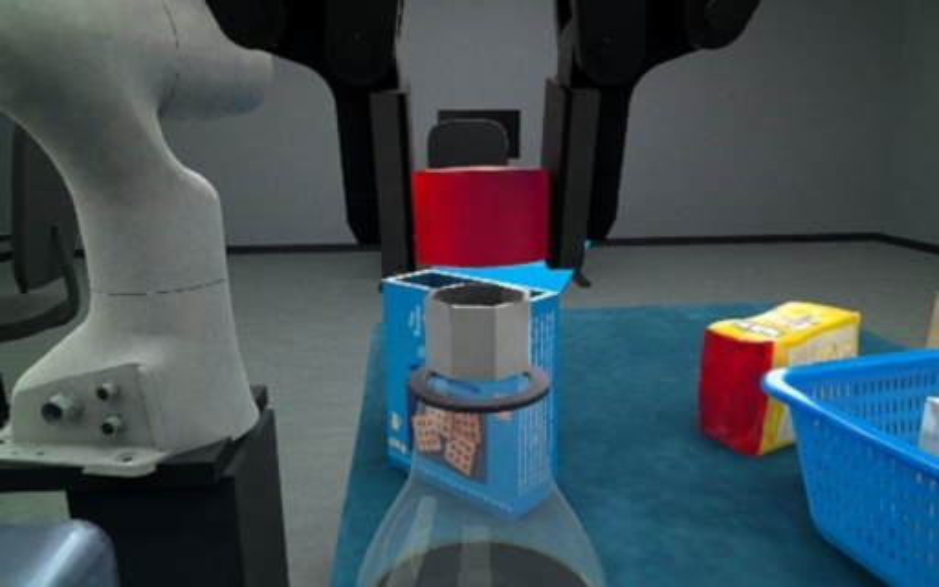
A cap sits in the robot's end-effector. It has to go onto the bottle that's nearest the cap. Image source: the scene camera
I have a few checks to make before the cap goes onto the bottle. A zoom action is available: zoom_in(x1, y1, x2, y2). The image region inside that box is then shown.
zoom_in(320, 130, 540, 350)
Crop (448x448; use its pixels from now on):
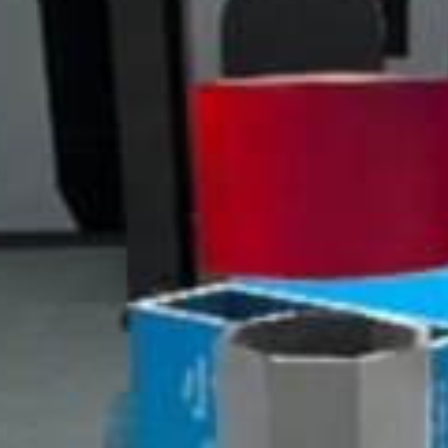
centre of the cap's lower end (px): [328, 256]
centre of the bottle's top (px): [324, 334]
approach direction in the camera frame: [0.01, 0.97, 0.23]
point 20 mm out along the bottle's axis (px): [322, 150]
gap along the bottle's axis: 8.2 mm
